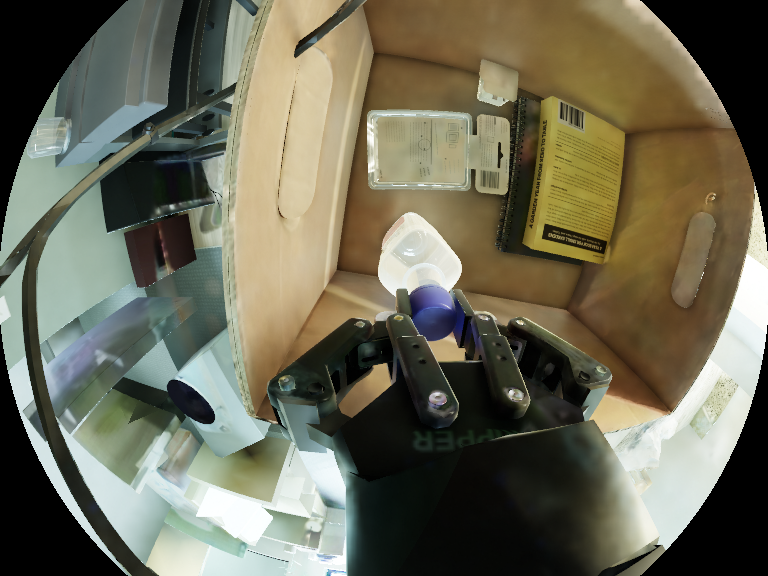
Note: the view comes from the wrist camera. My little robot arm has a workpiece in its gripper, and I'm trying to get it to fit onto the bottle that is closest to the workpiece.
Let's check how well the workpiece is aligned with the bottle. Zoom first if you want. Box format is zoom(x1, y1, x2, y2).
zoom(370, 240, 470, 340)
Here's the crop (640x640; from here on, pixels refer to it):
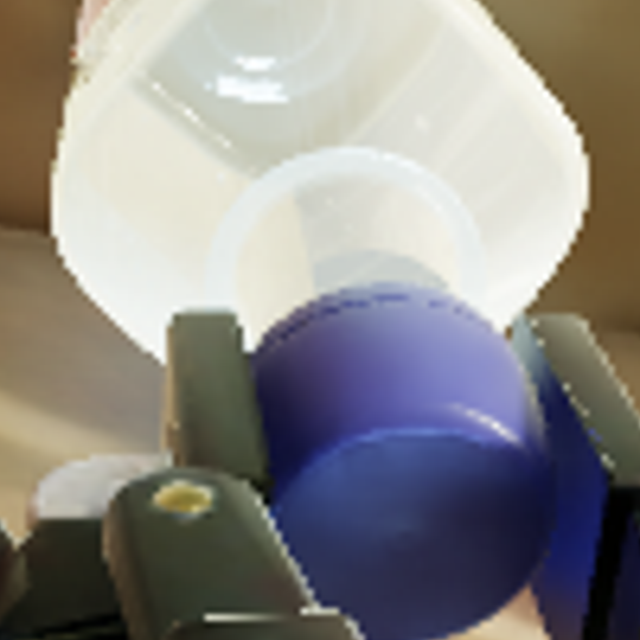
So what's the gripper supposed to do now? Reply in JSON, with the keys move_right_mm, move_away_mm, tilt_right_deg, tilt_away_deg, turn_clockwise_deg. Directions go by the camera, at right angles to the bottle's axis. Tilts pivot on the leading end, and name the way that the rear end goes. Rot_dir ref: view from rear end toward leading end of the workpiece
{"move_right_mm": 0.3, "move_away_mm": 0.7, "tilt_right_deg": 2, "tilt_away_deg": -8, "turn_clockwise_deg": 0}
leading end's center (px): (375, 402)
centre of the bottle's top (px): (364, 350)
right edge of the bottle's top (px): (468, 322)
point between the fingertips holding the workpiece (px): (371, 397)
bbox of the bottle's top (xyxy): [257, 251, 470, 445]
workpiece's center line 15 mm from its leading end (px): (395, 495)
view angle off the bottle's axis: 25°
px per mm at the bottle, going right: 9.3
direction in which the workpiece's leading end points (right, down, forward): [0.02, -0.52, 0.85]
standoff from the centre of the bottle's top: 14 mm
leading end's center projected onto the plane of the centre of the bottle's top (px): (360, 345)
